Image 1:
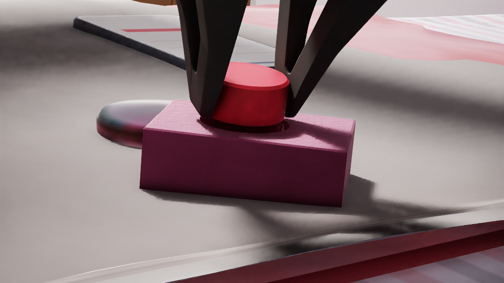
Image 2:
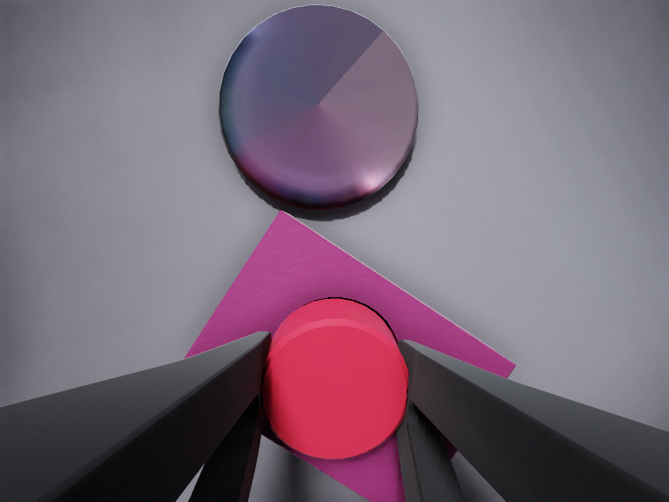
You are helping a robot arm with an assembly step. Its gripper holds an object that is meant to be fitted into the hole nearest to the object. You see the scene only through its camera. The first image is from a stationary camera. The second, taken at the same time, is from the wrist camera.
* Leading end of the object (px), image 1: [242, 111]
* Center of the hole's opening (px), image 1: [244, 121]
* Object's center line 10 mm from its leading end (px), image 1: [245, 84]
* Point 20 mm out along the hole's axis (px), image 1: [249, 66]
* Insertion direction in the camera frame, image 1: [-0.08, 0.96, 0.25]
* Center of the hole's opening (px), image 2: [334, 363]
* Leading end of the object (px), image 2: [333, 361]
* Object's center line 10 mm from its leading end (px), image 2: [334, 383]
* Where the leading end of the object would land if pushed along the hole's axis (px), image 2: [332, 356]
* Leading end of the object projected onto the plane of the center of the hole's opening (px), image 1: [241, 120]

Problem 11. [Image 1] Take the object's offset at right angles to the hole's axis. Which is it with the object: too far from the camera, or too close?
Too far from the camera, 1.3 mm.

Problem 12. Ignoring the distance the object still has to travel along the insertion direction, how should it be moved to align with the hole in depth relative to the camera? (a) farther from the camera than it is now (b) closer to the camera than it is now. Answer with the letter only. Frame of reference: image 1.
b

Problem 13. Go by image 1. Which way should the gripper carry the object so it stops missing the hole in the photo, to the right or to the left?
It should carry it to the right.

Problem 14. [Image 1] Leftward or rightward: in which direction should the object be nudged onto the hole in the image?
Rightward

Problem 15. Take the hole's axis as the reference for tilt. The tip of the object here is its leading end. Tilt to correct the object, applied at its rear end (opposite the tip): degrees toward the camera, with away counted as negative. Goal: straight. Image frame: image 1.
-5°

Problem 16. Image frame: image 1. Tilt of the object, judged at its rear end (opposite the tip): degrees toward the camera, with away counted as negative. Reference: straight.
5°
